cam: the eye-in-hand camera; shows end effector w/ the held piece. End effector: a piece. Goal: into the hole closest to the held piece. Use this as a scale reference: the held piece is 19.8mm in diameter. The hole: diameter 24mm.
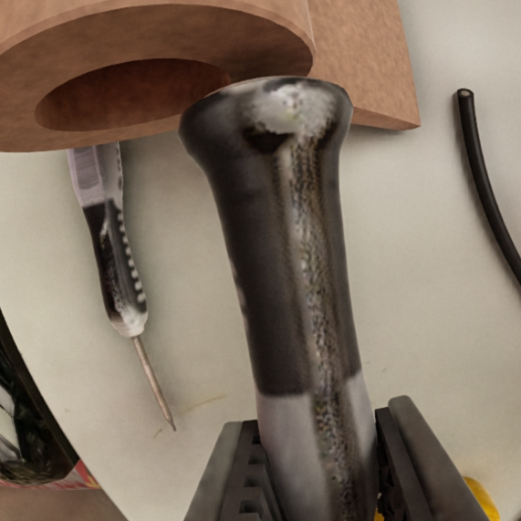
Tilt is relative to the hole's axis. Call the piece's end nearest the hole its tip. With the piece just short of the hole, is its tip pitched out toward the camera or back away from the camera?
Back away from the camera

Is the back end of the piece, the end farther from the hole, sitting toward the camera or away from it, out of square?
Toward the camera

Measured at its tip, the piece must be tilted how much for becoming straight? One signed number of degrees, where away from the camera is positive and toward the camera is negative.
-4°

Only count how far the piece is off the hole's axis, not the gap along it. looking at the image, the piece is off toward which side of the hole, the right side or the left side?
the right side
